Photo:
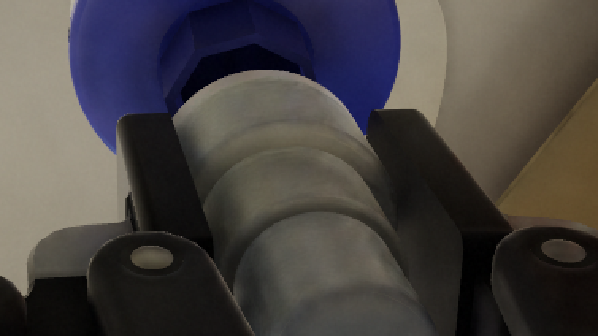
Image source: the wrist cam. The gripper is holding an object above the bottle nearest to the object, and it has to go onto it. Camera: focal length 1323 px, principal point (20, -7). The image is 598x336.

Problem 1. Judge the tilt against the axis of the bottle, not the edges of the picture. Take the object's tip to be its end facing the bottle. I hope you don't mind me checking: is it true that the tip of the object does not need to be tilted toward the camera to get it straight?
No
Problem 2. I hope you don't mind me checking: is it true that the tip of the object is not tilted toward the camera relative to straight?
Yes
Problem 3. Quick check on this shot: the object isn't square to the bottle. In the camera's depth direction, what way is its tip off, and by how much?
Away from the camera, 5°
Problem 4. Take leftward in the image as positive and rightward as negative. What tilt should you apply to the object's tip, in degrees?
-5°
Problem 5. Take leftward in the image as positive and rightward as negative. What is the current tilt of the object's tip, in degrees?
5°
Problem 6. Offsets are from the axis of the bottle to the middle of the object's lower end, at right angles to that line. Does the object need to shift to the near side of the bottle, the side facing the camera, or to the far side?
near
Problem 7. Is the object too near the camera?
No
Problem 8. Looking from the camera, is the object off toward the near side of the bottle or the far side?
Far side
